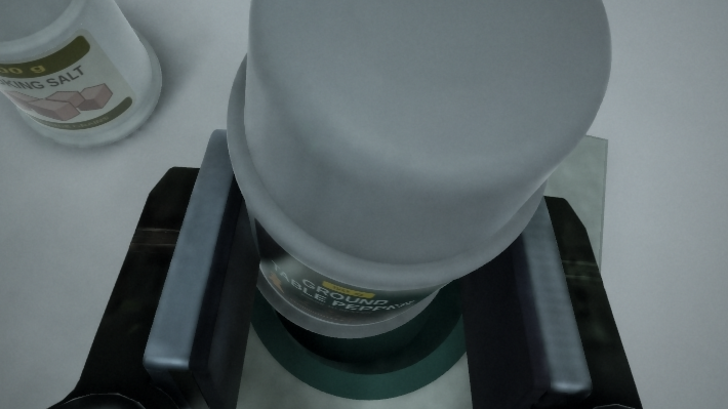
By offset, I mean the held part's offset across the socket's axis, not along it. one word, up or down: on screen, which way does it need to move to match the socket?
down
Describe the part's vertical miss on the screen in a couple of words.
Too far up
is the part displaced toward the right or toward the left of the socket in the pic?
toward the left
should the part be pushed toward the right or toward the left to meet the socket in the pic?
toward the right
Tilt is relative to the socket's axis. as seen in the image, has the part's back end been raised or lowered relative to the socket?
it's been raised.
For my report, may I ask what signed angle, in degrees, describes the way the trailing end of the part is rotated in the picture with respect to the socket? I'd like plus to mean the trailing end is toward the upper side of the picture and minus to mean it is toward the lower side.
+5.0°
